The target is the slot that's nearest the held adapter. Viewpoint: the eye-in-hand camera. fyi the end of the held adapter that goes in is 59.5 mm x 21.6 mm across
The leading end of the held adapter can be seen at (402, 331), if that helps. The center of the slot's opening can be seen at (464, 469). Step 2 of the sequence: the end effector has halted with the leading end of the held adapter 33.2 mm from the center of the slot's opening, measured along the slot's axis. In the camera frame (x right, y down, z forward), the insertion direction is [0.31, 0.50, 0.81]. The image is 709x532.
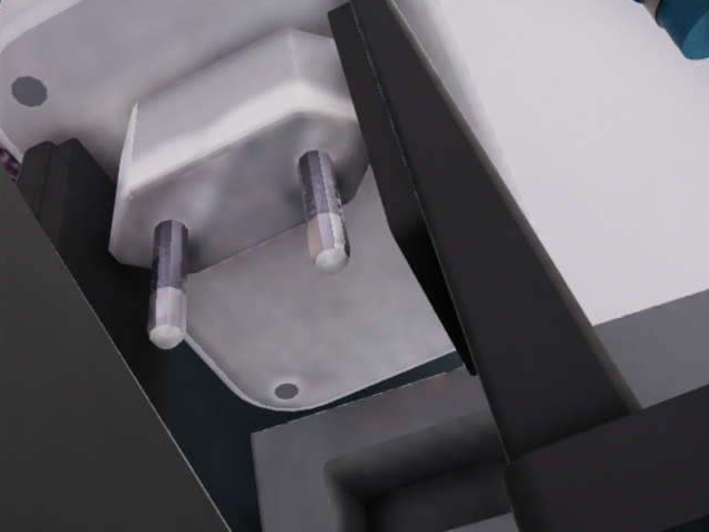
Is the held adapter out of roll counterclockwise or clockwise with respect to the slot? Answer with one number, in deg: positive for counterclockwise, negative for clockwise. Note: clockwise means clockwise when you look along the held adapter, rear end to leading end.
2
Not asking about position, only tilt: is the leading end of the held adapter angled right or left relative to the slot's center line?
right
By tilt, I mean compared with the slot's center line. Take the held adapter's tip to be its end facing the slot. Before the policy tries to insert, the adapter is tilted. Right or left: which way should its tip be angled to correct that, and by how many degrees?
Left, 8 degrees
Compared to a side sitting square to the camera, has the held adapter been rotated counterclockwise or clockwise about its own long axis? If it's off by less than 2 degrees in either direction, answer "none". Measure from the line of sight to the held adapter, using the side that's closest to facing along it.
clockwise
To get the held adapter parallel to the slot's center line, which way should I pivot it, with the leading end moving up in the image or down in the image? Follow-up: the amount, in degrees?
12 degrees up
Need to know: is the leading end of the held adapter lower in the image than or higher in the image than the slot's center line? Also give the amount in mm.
16.4 mm higher
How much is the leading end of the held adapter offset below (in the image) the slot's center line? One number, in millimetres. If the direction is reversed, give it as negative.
-16.4
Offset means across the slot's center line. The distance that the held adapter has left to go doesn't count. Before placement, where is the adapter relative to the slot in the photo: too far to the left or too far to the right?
It's too far to the left.
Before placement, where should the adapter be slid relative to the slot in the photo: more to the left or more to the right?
It should be slid more to the right.
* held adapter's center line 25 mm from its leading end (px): (345, 243)
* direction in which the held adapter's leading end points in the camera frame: [0.42, 0.65, 0.64]
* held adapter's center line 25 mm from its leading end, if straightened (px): (362, 264)
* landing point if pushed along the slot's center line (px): (442, 397)
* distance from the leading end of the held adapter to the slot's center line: 16.8 mm
